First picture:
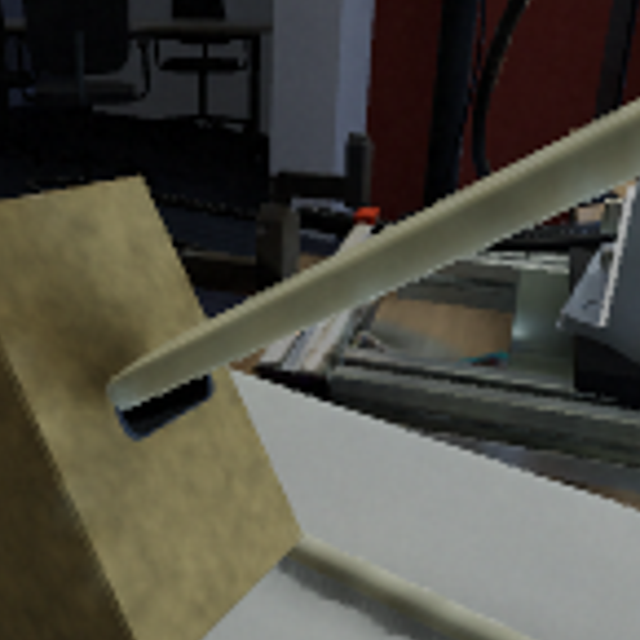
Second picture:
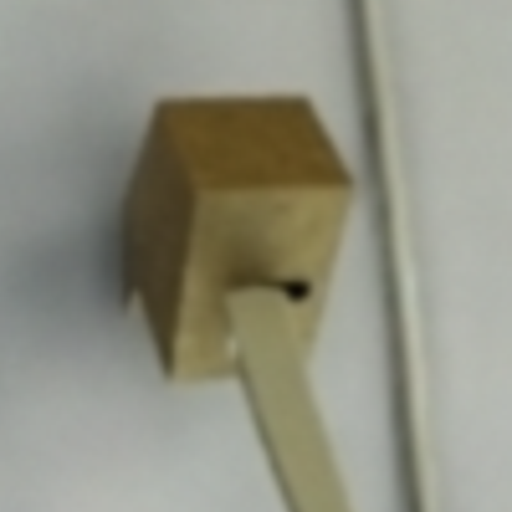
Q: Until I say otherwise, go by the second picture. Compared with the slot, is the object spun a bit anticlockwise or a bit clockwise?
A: anticlockwise

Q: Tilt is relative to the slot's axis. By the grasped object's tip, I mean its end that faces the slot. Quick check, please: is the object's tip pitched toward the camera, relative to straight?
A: No

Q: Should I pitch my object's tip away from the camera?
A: No.

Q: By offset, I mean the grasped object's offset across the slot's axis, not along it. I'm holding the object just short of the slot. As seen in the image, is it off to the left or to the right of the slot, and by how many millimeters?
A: To the left, 3.2 mm

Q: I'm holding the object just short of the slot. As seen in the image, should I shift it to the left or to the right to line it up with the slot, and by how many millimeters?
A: To the right, 3.2 mm

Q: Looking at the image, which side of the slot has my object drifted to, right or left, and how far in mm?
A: Left, 3.2 mm

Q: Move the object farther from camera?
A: Yes

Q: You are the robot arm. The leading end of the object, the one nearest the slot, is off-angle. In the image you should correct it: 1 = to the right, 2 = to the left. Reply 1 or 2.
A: 2

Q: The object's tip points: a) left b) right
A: b
